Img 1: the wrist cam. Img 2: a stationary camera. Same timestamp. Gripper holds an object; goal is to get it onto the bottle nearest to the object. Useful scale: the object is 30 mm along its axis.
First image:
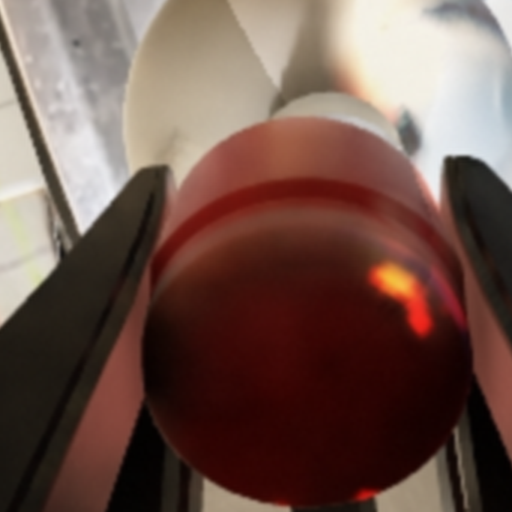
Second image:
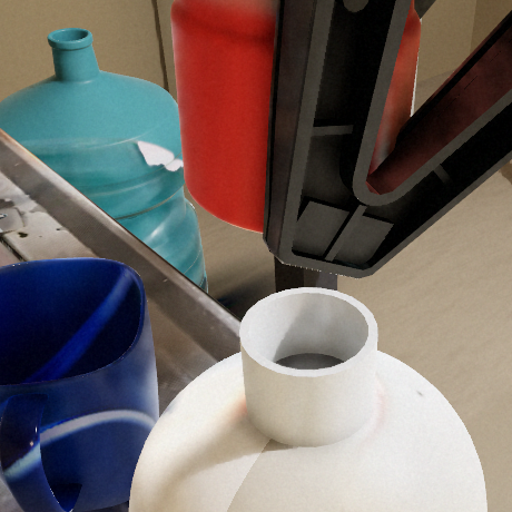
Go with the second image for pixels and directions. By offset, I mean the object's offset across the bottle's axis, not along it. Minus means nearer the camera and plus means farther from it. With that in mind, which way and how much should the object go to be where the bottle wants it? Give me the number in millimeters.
+4 mm
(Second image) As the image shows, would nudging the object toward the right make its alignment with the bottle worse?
No
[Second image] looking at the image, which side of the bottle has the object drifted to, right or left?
left
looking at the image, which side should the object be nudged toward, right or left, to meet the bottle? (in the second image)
right
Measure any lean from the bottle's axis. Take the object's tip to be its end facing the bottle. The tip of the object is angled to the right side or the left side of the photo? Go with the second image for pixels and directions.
It is angled to the left side.
